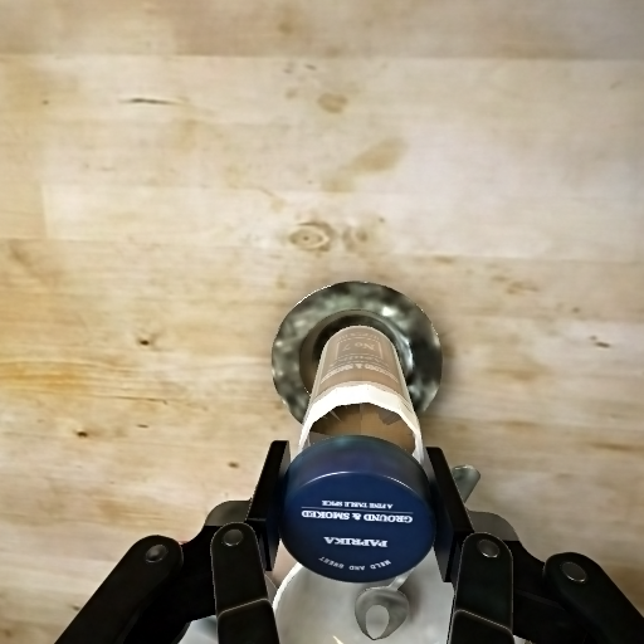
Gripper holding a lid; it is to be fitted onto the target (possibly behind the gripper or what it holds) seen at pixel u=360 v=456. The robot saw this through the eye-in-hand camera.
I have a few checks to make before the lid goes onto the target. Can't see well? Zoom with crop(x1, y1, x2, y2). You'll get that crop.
crop(190, 340, 460, 610)
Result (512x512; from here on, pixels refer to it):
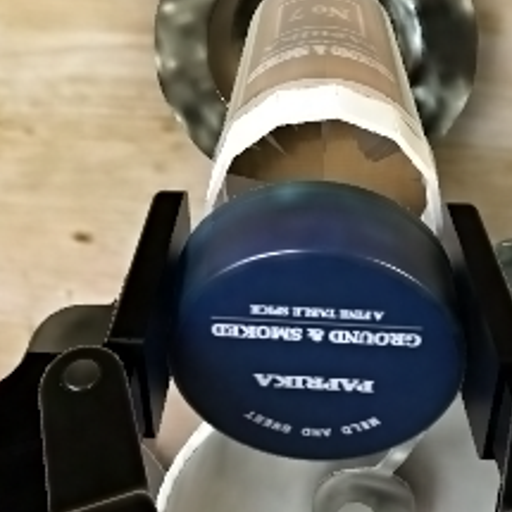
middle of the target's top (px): (323, 221)
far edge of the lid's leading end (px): (315, 386)
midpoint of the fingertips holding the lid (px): (313, 223)
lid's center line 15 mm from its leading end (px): (314, 360)
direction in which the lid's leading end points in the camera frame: [0.07, -0.40, 0.91]
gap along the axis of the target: 6.2 mm
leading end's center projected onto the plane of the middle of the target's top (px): (313, 269)

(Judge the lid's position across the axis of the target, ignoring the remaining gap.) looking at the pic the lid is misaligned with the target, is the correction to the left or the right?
to the right

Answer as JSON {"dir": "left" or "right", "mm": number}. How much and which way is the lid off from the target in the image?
{"dir": "left", "mm": 2.3}

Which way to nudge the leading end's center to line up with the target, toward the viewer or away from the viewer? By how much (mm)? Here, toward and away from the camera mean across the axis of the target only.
toward, 10.7 mm

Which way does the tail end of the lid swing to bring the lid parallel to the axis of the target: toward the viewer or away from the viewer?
toward
